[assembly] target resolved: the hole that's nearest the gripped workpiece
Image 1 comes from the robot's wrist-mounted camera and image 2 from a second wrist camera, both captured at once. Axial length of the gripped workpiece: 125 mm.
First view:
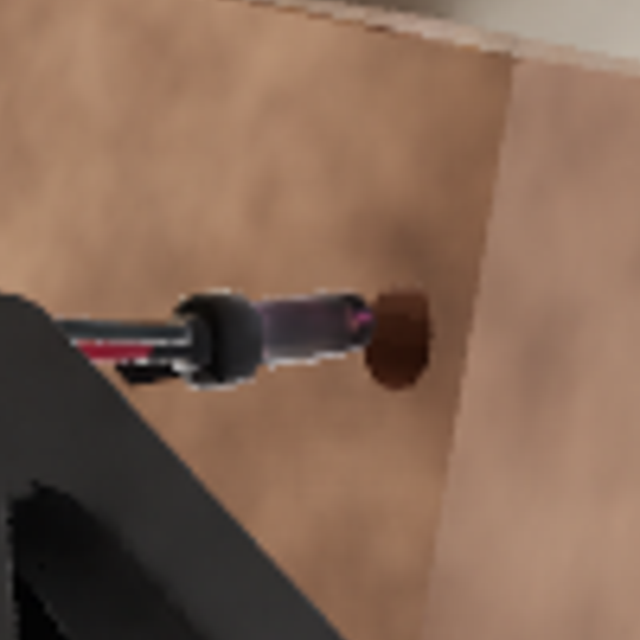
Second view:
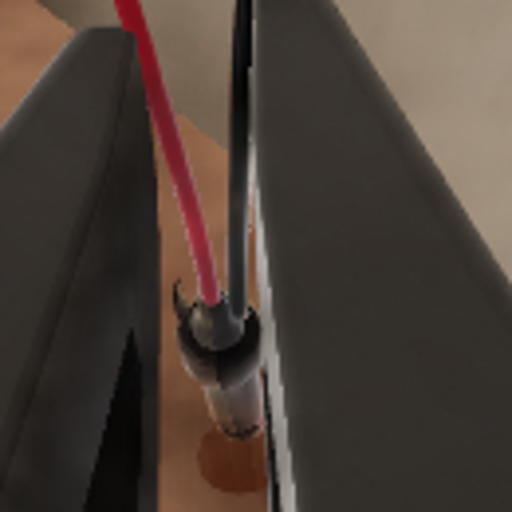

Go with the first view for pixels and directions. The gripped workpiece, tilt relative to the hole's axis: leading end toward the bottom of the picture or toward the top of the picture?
Up
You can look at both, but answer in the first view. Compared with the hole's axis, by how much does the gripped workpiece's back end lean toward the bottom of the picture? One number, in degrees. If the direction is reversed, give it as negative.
7.3
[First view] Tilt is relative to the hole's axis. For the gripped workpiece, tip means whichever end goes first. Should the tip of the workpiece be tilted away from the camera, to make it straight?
No
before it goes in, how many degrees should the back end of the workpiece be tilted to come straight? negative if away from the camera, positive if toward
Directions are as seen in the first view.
-6.7°
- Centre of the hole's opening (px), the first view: (399, 334)
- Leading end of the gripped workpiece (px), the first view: (360, 320)
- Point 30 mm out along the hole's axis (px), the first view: (13, 303)
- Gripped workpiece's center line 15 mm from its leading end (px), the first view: (192, 339)
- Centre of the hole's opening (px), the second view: (246, 454)
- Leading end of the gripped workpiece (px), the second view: (241, 421)
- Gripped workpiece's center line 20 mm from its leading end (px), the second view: (212, 286)
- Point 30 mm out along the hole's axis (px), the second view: (196, 172)
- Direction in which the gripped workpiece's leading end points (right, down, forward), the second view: [0.09, 0.53, 0.84]
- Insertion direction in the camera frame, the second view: [0.10, 0.67, 0.74]
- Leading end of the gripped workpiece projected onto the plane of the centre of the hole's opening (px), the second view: (245, 443)
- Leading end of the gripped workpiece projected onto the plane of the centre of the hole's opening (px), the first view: (393, 323)
